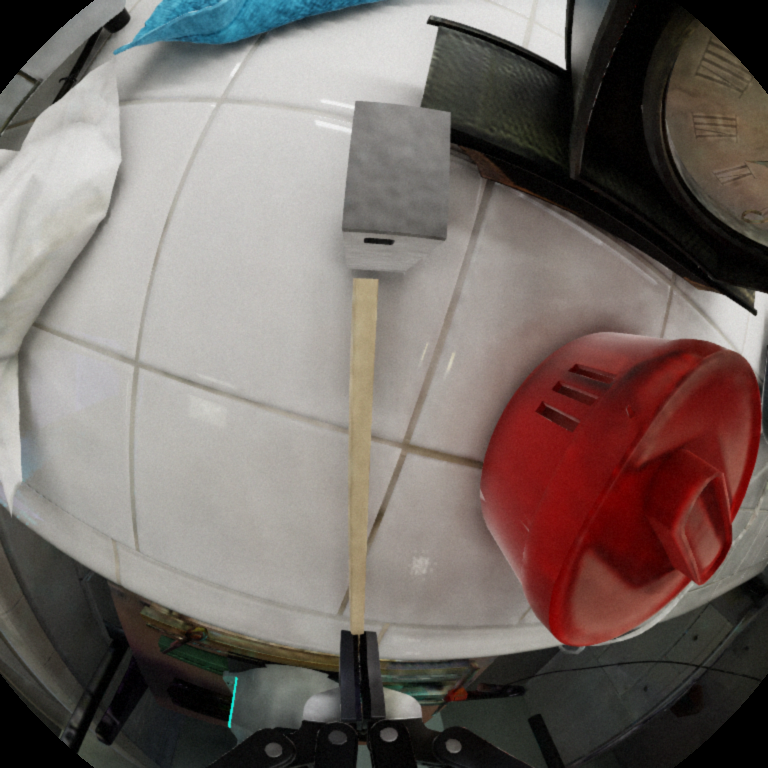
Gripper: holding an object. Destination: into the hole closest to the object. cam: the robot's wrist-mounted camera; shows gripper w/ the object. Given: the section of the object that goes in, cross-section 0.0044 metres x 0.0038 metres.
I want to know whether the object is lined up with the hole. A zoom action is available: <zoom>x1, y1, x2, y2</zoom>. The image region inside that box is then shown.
<zoom>230, 200, 470, 440</zoom>
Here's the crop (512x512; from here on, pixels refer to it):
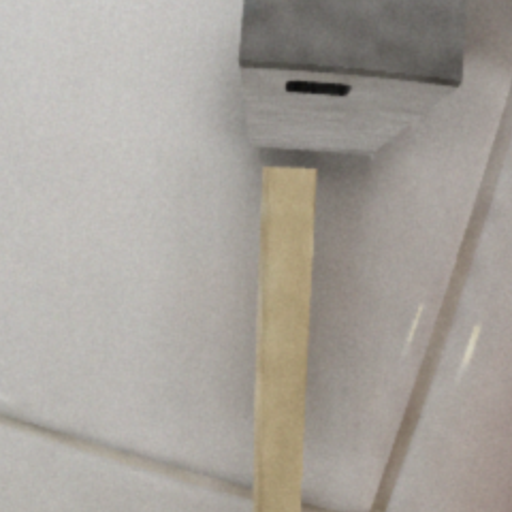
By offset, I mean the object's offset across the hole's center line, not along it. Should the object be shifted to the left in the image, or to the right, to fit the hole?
It should be shifted to the right.
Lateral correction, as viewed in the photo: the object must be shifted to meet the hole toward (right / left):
Right
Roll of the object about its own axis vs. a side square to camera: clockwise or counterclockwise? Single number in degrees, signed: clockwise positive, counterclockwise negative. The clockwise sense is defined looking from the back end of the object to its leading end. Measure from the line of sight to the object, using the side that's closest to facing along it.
12
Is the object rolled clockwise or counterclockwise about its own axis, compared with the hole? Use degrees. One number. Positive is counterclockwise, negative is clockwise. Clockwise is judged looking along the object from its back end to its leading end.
-10
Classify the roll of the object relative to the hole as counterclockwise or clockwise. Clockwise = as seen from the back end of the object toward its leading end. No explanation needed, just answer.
clockwise
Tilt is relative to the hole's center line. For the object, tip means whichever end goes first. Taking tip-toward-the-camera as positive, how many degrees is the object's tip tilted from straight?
7 degrees
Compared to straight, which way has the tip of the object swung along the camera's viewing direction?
Toward the camera
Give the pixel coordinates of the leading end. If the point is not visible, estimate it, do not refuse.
[289, 168]
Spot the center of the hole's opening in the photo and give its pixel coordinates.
[317, 88]
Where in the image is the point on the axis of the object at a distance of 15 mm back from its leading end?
[282, 330]
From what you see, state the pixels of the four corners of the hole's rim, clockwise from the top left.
[286, 79], [353, 85], [346, 96], [284, 91]
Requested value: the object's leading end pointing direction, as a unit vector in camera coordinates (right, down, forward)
[0.06, -0.94, -0.33]
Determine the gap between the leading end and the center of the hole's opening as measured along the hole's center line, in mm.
8.0
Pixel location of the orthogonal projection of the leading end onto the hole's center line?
[312, 172]
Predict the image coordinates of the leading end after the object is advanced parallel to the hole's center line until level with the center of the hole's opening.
[295, 81]
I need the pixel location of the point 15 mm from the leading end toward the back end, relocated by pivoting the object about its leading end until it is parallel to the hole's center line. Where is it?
[279, 334]
